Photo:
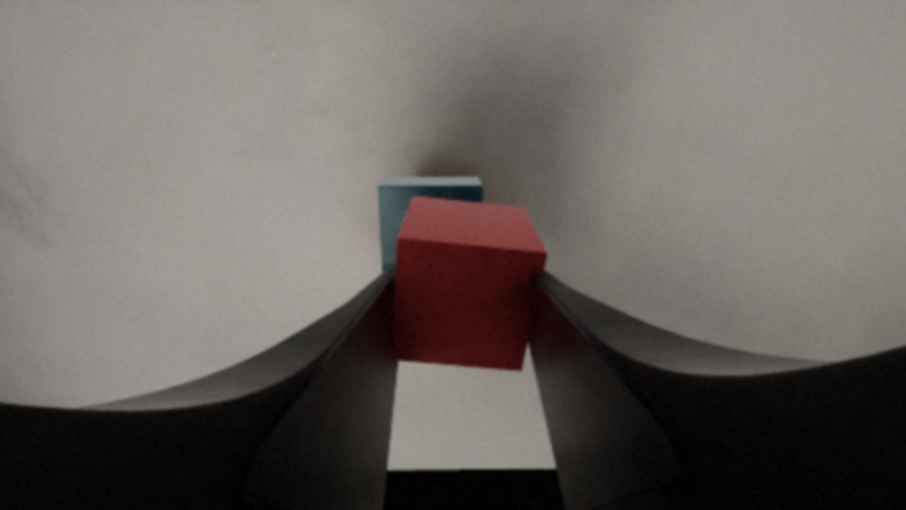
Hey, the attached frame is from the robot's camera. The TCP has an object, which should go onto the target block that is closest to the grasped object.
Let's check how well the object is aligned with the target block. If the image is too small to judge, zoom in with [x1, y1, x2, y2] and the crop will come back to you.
[250, 70, 580, 400]
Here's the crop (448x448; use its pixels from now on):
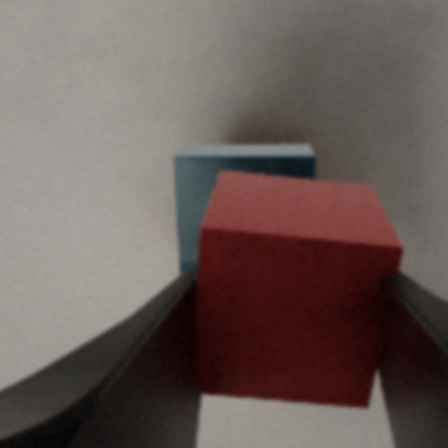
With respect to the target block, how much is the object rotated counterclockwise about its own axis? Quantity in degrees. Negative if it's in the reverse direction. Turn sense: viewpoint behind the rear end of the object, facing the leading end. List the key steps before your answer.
Across its leading end, its midline runs from (215, 240) to (359, 254)
Matched to the target block, that would run from (215, 247) to (359, 247)
So it's rolled about 6° clockwise
=> -6
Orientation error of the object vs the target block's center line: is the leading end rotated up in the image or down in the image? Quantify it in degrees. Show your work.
Leading end at (287, 247)
30 mm back along its center line: (289, 302)
If it were straight, that would be at (289, 283)
The difference has a component of 19.2 px down in the image
At about 4.25 px/mm, that's 19.2 / 4.25 = 4.5 mm
Its rear end leans asin(4.5 / 30) = 9° that way, so its leading end points up in the image
=> up, 9°
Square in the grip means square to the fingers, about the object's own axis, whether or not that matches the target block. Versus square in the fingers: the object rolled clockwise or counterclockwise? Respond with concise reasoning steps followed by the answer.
Across its leading end, its midline runs from (215, 240) to (359, 254)
Square in the fingers, that would run from (215, 252) to (360, 242)
So it's rolled about 10° clockwise
=> clockwise
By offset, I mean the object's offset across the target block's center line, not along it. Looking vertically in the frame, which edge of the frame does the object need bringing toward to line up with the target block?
The top edge
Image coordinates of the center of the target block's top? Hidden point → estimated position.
(245, 225)
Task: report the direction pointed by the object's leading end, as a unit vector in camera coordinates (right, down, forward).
[0.00, -0.41, 0.91]
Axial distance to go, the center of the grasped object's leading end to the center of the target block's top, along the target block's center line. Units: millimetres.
Can't tell exactly when looking along the axis: about 4 to 21 mm. A side view would help.
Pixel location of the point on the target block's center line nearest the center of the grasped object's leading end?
(243, 233)
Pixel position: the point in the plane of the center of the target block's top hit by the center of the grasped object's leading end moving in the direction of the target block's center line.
(287, 239)
